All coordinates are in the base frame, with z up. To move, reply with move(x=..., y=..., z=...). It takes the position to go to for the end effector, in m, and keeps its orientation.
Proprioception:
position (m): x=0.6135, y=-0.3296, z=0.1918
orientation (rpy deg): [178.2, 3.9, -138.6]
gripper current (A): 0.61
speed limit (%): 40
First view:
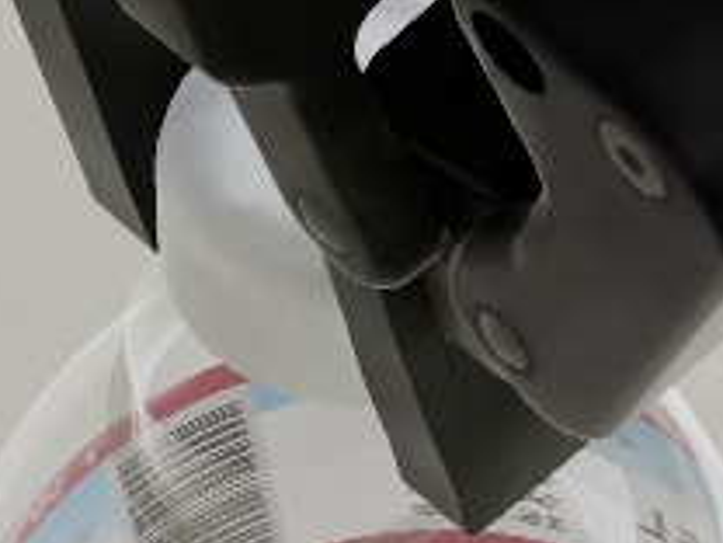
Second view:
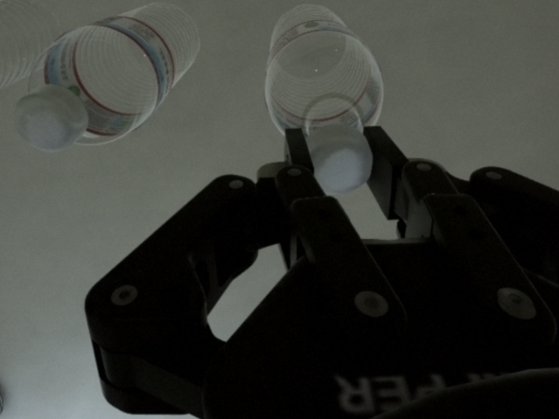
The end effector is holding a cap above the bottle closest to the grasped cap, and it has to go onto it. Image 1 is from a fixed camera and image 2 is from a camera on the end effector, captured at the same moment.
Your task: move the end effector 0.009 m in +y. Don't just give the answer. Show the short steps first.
Now at x=0.6135, y=-0.3296, z=0.1918
Move by x=0.0000, y=0.0090, z=0.0000
x: 0.6135 + 0.0000 = 0.6135
y: -0.3296 + 0.0090 = -0.3206
z: 0.1918 + 0.0000 = 0.1918
=> move(x=0.6135, y=-0.3206, z=0.1918)

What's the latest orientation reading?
[178.2, 3.9, -138.6]

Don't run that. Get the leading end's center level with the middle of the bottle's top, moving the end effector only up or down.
move(x=0.6135, y=-0.3296, z=0.1885)
